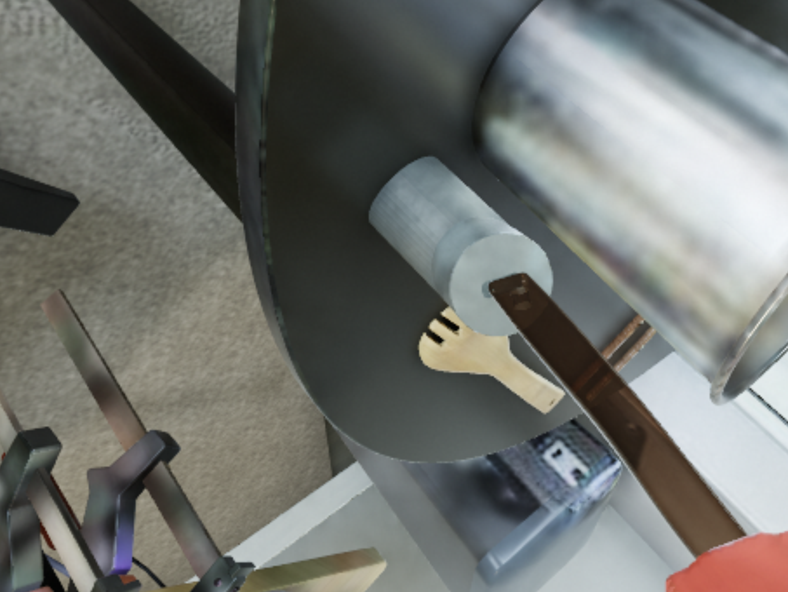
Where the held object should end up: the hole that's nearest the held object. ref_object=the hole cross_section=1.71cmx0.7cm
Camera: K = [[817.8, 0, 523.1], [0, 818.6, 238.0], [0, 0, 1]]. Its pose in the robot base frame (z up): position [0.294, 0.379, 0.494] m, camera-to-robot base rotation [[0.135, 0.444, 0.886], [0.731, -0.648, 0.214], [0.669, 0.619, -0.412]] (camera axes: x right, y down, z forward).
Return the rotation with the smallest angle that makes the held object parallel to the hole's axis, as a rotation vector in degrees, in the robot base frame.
[-2, 0, -2]
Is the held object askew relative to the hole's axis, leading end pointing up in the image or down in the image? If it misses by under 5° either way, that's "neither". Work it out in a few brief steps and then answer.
Leading end at (507, 282)
50 mm back along its center line: (547, 328)
If it were straight, that would be at (553, 321)
The difference has a component of 6.0 px down in the image
At about 2.99 px/mm, that's 6.0 / 2.99 = 2.0 mm
Its back end leans asin(2.0 / 50) = 2° that way, so its leading end points up in the image
Answer: neither
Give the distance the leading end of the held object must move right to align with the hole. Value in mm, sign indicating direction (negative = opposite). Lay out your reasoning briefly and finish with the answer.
Leading end at (507, 282), hole at (502, 285)
Gap along the axis ≈ 11.6 mm
Pushed straight in, it lands at (498, 274)
Its miss has a component of 4.0 px left
Scale that way ≈ 2.47 px/mm
Offset = 4.0 / 2.47 = 1.6 mm
Answer: +1.6
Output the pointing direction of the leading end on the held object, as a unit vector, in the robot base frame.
[0.68, 0.16, -0.72]
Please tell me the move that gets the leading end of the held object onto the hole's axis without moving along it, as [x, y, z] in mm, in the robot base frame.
[3.4, -1.3, 3.0]
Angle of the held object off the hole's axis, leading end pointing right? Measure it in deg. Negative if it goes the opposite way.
+2
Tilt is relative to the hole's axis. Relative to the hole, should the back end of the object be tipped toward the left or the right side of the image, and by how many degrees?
Toward the right side, 2 degrees
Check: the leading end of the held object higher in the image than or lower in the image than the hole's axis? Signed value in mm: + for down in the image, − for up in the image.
-4.5
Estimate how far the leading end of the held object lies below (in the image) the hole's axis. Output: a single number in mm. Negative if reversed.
-4.5
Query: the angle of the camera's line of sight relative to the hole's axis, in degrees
23
